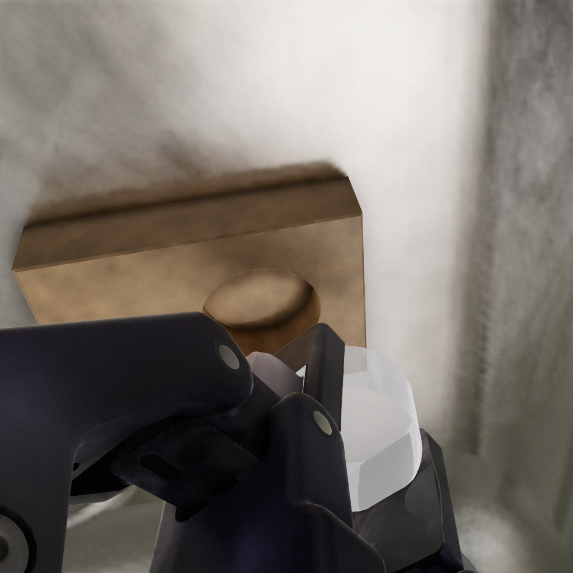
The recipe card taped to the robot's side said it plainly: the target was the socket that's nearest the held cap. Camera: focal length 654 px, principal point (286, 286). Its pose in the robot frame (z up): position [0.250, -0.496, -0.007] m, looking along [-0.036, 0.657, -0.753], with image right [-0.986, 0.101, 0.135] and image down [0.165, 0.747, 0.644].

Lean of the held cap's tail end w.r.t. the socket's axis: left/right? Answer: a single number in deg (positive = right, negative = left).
-9
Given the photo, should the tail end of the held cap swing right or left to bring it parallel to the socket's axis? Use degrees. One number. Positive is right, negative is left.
9
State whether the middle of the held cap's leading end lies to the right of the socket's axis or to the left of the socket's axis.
Right
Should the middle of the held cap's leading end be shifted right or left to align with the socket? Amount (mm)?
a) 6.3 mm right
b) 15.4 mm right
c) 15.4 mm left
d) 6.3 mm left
c
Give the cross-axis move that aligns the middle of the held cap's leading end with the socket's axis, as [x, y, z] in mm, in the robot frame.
[15.5, -1.1, 0.0]
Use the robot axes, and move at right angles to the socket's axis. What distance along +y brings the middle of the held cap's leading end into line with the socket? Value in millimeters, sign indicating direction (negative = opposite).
-1.1
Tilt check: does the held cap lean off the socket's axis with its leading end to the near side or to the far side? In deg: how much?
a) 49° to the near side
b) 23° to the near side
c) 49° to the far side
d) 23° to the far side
d
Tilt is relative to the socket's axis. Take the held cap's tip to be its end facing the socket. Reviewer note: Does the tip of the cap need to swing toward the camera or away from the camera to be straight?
The tip needs to swing 23° toward the camera.
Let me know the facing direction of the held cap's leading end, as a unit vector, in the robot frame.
[-0.18, 0.37, -0.91]
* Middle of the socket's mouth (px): (261, 315)
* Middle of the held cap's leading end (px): (346, 406)
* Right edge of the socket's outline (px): (320, 303)
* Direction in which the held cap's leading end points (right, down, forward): [0.09, -0.34, 0.94]
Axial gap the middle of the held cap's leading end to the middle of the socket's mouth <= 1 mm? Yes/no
No
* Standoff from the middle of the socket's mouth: 32.4 mm
